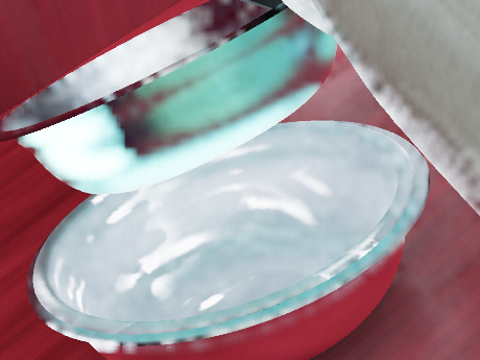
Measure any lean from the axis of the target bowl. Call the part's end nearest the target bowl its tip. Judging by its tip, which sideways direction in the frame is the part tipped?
Right

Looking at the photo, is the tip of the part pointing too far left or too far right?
It's pointing too far right.

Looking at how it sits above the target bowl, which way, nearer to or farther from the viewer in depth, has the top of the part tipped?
Away from the viewer

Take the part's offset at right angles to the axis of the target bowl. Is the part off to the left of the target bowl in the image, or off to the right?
It's off to the right.

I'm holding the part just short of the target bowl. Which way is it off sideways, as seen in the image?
Right.
